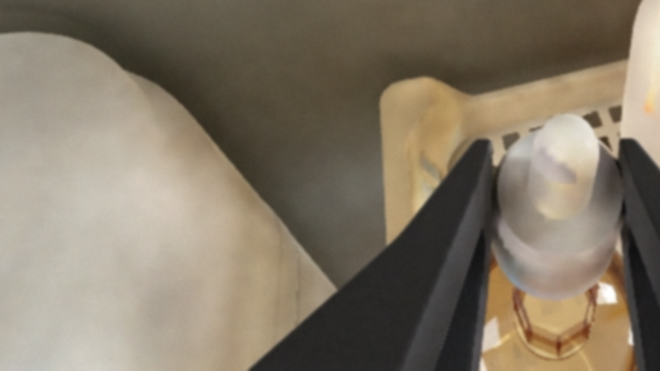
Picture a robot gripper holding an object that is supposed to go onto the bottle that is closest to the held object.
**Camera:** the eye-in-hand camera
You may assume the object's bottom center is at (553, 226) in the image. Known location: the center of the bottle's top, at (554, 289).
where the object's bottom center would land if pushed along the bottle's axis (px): (554, 281)
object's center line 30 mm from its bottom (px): (554, 153)

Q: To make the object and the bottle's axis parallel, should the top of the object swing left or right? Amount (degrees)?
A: 0°
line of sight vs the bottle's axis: 15°

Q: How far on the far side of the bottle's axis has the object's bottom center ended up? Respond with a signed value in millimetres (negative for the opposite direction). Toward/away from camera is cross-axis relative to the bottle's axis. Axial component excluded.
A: 1.7

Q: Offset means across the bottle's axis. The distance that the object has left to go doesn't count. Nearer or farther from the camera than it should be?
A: farther
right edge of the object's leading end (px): (616, 227)
